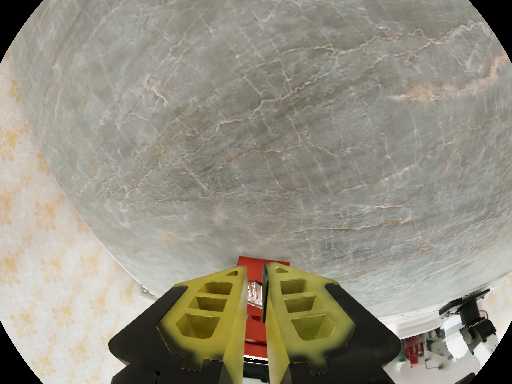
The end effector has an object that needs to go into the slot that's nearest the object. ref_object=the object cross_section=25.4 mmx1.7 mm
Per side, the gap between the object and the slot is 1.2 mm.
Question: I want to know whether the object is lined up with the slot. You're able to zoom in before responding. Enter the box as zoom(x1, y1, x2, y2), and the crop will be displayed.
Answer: zoom(220, 250, 320, 350)
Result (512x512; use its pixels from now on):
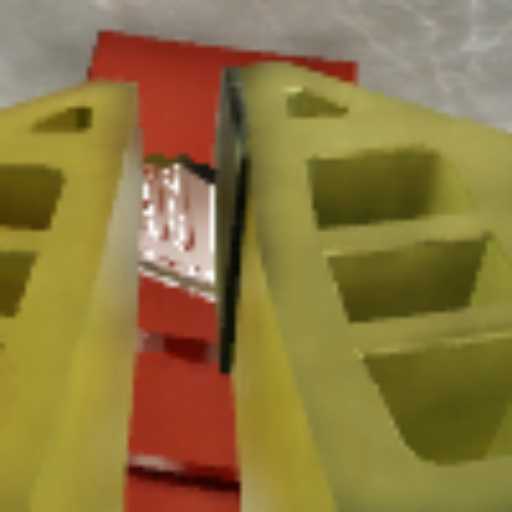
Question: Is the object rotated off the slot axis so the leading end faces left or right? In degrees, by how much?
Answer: 0°
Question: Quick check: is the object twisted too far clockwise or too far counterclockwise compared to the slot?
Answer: clockwise
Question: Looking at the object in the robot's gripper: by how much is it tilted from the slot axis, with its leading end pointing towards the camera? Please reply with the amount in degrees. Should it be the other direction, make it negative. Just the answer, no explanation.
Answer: -5
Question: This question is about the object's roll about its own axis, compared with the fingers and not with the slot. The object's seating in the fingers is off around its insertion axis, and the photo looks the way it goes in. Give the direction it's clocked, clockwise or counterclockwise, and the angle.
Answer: clockwise, 23°
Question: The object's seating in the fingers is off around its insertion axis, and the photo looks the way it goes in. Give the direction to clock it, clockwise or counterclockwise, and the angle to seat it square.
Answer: counterclockwise, 23°
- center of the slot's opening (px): (190, 349)
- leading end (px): (187, 284)
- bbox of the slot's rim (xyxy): [101, 323, 279, 373]
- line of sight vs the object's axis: 14°
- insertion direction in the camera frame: [0.02, 0.78, 0.63]
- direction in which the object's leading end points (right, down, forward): [0.02, 0.73, 0.69]
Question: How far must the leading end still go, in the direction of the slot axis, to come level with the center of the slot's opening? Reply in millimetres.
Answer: Unclear when looking along the axis: probably 14 to 32 mm. A side view would help.
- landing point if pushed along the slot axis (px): (190, 331)
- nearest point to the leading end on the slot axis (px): (187, 306)
